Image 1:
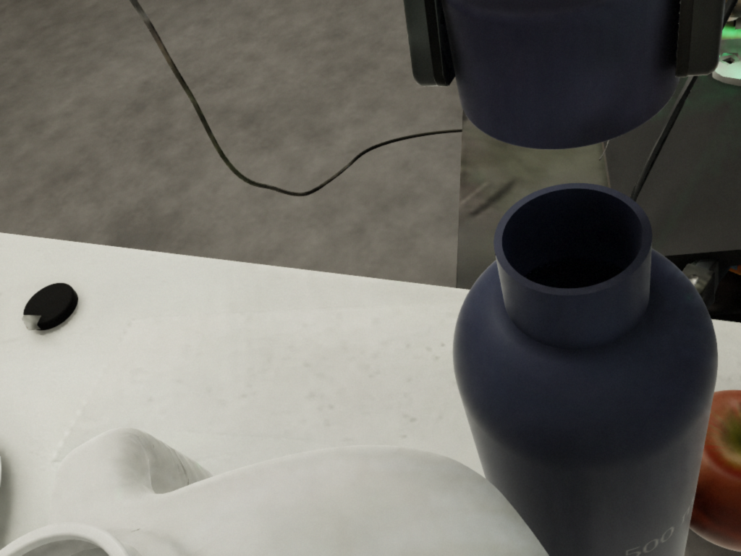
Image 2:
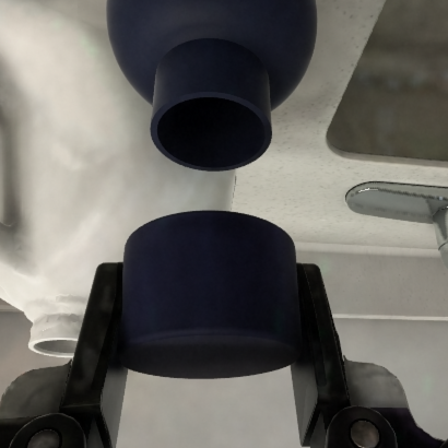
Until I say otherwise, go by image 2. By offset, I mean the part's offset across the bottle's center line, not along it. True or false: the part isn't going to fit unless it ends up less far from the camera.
False
